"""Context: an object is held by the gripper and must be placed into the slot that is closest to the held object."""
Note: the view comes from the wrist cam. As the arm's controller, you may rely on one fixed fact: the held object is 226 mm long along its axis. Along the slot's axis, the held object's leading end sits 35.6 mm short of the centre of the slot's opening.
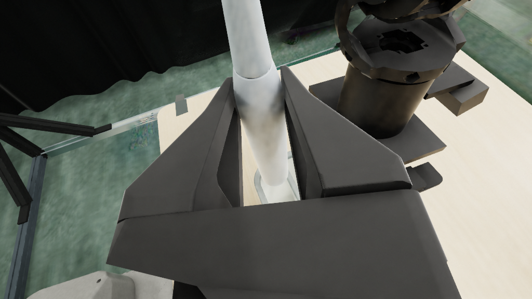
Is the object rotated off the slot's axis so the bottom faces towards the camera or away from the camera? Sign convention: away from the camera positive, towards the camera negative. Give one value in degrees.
11
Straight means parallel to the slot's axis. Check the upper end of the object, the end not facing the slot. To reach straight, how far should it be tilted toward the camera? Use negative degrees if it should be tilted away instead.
-11°
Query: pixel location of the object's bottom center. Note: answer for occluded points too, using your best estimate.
x=274, y=173
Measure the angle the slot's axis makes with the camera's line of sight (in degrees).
24
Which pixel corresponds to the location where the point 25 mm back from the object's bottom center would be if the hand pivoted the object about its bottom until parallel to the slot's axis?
x=271, y=160
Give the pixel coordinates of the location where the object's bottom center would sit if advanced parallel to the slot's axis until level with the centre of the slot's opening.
x=278, y=190
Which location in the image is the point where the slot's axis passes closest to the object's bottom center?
x=274, y=174
